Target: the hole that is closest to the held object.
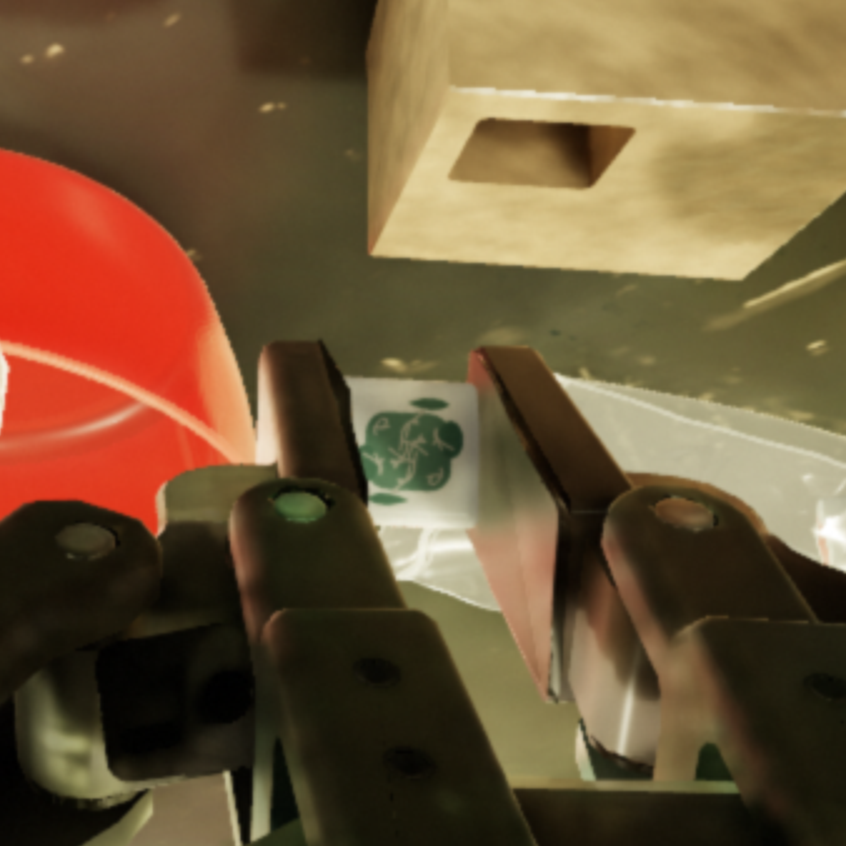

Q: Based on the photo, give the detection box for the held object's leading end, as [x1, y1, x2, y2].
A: [314, 375, 482, 394]

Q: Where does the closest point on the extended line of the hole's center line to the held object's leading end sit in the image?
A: (547, 373)

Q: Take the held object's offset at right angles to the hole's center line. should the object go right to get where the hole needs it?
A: yes

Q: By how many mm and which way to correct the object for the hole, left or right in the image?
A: 17 mm right

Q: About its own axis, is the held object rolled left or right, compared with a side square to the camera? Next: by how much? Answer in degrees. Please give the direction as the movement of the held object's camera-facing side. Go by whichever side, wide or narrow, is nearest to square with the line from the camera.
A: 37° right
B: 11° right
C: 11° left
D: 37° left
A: B

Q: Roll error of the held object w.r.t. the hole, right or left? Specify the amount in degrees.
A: 0°

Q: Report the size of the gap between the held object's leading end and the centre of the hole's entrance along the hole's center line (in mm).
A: 26

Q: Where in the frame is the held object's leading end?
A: (394, 385)

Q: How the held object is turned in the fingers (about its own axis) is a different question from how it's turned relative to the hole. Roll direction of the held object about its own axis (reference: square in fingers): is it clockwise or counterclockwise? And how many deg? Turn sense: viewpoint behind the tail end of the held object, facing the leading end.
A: 0°

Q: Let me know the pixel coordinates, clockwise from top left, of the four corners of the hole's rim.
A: (480, 116), (639, 127), (590, 190), (444, 180)

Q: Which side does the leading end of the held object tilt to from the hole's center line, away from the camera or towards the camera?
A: towards

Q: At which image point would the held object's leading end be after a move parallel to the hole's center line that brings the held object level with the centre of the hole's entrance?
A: (393, 175)

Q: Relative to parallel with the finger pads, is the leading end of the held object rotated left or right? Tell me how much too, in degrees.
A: 1° right

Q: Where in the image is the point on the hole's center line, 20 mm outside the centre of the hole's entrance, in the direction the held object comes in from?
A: (544, 319)

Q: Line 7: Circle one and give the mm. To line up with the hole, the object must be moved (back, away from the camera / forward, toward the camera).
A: Forward, toward the camera, 5 mm

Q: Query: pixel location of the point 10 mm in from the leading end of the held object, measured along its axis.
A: (393, 473)
